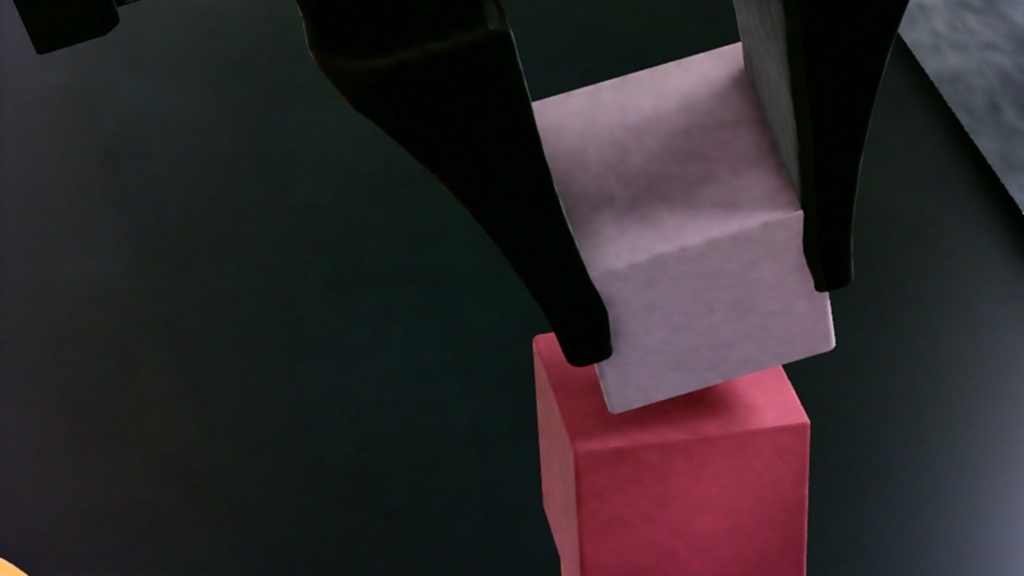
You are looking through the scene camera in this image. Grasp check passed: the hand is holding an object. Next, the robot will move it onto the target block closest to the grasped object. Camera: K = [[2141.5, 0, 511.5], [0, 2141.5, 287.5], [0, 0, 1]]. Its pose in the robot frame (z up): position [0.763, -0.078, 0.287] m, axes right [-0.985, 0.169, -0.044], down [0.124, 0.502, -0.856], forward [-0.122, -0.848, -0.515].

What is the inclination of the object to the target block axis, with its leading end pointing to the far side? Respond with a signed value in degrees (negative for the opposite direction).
+20.5
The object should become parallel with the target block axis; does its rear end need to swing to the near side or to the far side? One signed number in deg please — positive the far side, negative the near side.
+20.5
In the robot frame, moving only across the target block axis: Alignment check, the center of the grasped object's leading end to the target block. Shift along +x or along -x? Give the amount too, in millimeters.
4 mm +x
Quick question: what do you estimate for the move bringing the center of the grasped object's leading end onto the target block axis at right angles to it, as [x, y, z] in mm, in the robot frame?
[4.0, -1.5, 0.0]
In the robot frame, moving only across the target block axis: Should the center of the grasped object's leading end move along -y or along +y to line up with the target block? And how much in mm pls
1 mm -y
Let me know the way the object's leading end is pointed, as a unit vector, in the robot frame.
[-0.21, -0.31, -0.93]
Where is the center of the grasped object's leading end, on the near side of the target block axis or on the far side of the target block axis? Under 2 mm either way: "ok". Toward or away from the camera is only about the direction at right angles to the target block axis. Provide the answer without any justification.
ok
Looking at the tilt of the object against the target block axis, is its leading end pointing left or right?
right
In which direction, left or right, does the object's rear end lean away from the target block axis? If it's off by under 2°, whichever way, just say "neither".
left
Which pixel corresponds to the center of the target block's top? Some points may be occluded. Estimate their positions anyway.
[666, 372]
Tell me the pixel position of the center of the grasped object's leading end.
[693, 296]
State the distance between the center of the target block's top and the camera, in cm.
33.6 cm
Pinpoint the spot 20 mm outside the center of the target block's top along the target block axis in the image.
[665, 262]
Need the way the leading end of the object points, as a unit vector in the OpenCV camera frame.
[0.20, 0.61, 0.76]
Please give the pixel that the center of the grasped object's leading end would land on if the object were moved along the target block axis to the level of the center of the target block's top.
[693, 374]
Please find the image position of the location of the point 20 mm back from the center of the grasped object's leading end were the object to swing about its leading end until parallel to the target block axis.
[693, 181]
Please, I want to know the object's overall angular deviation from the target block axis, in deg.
21.9
